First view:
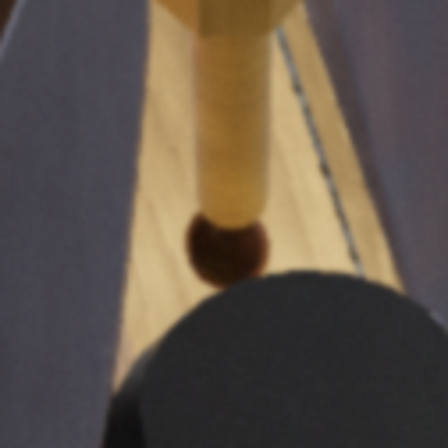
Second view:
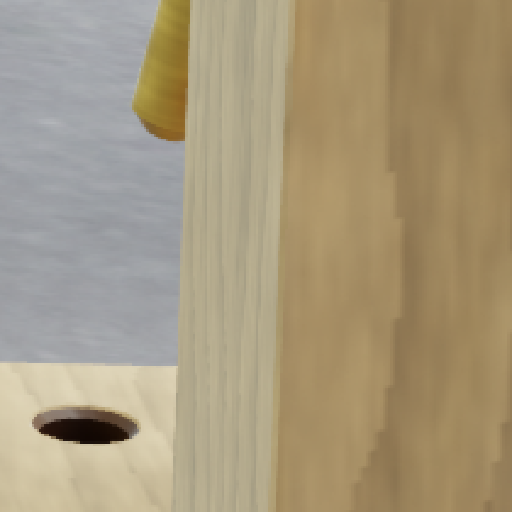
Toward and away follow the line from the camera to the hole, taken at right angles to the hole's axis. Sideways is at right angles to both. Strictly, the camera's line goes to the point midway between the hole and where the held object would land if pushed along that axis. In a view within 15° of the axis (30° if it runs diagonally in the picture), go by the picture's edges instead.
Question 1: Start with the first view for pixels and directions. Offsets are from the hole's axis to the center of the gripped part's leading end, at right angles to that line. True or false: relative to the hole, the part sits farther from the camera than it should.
False

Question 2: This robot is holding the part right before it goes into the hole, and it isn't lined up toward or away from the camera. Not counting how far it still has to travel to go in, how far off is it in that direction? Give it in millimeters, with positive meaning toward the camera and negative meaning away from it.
+4.5 mm

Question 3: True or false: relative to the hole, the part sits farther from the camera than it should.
False

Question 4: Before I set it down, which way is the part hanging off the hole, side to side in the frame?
Left

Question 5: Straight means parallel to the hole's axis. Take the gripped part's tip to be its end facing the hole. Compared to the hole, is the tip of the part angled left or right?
Right.

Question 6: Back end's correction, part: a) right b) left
a
